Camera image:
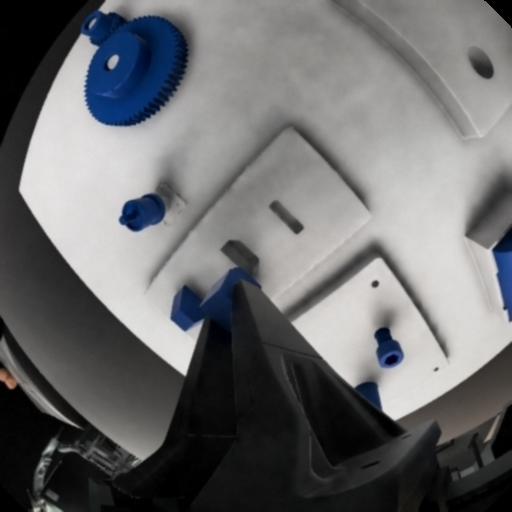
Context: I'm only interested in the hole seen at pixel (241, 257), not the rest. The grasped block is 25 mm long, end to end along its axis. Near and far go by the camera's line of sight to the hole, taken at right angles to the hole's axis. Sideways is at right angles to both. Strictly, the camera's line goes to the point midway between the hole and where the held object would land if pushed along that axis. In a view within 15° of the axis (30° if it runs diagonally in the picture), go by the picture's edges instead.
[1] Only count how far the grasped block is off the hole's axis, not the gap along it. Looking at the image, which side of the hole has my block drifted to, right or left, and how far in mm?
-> Right, 6.6 mm

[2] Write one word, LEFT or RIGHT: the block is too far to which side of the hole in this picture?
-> RIGHT

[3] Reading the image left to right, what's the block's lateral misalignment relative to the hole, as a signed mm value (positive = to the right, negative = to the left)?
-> +6.6 mm

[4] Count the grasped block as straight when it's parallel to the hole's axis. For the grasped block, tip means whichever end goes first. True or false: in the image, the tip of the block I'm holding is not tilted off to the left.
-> False

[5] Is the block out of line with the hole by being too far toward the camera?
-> No

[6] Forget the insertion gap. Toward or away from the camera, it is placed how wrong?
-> Too far away from the camera

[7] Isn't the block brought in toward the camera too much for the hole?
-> No
